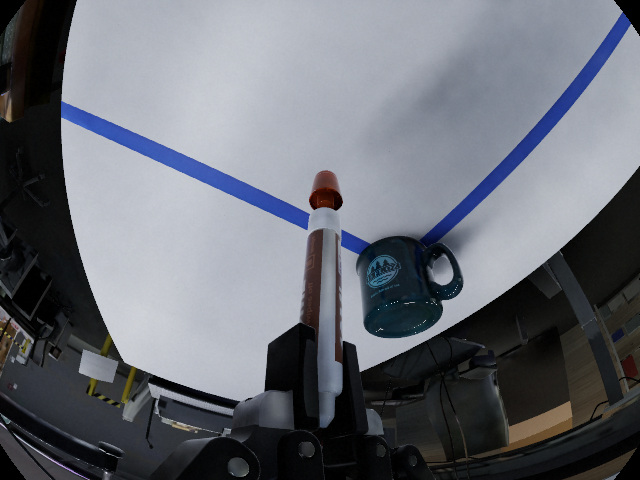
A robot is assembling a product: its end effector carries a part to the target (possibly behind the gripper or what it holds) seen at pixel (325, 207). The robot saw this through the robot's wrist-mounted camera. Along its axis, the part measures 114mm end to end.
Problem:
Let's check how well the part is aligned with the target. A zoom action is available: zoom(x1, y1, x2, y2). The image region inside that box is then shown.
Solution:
zoom(260, 170, 360, 270)
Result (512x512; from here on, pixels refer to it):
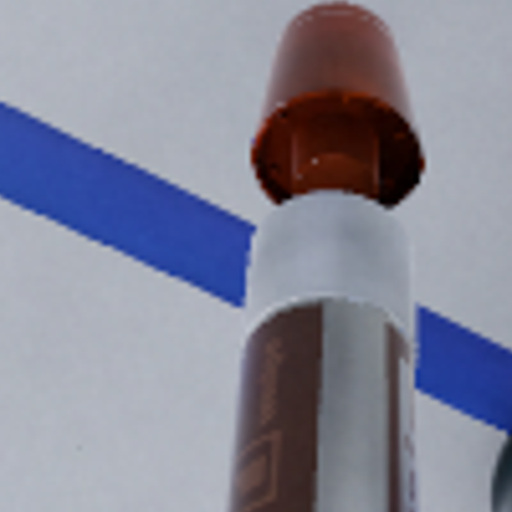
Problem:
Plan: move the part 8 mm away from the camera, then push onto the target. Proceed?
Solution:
Not yet. That move goes the wrong way. Move the part 8 mm toward the camera. Then slide it straight on.
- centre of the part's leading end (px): (332, 254)
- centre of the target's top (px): (334, 190)
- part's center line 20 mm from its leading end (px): (326, 386)
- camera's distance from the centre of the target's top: 14.1 cm
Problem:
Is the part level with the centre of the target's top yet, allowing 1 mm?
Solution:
yes
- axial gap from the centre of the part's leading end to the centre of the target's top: 1 mm
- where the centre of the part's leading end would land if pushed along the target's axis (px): (332, 250)
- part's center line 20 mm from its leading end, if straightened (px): (329, 384)
